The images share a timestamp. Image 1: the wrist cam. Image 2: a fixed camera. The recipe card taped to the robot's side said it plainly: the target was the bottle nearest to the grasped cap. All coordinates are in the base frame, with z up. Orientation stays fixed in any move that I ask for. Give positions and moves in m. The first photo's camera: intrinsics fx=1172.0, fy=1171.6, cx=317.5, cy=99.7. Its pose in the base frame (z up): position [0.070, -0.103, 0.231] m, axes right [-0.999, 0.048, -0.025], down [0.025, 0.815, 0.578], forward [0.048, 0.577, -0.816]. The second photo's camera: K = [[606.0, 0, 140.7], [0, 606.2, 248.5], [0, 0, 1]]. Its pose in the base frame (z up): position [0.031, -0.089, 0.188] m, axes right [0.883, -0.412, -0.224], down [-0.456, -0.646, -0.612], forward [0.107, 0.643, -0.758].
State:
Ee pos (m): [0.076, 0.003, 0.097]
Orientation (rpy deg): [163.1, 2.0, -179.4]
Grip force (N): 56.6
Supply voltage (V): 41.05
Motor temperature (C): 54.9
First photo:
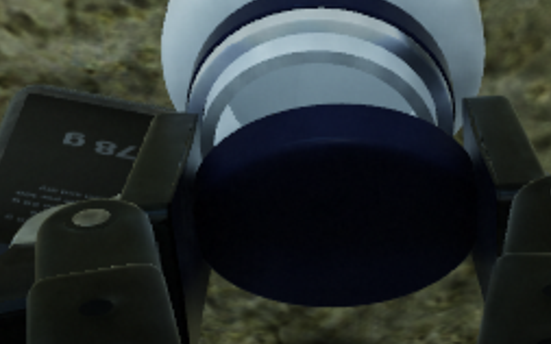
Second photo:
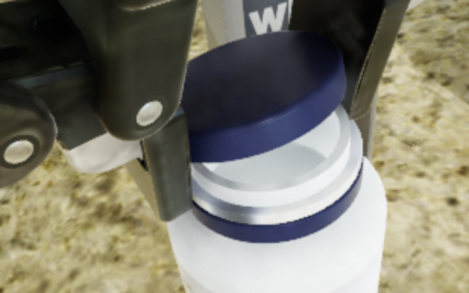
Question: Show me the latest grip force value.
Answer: 56.6 N
